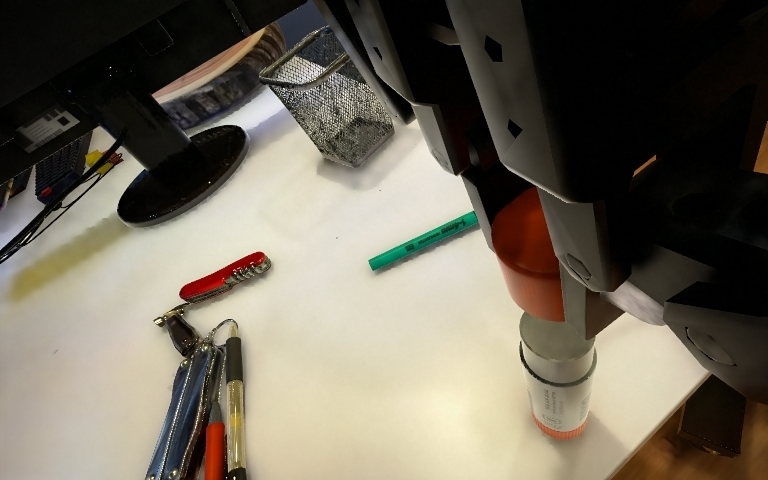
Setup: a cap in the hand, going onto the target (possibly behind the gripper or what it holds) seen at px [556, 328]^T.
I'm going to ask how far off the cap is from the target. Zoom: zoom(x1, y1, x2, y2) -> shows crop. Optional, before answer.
zoom(450, 180, 670, 400)
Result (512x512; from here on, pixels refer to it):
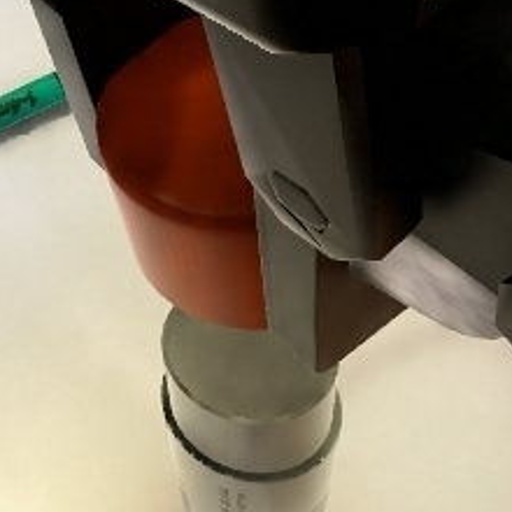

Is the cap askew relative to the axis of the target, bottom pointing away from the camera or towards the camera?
Away

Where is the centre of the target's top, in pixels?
(246, 345)

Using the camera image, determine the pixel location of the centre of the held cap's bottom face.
(246, 224)

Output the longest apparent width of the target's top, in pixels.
181

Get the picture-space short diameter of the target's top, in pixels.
145

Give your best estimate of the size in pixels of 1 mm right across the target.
7.5

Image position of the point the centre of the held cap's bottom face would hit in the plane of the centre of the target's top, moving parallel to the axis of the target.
(248, 343)
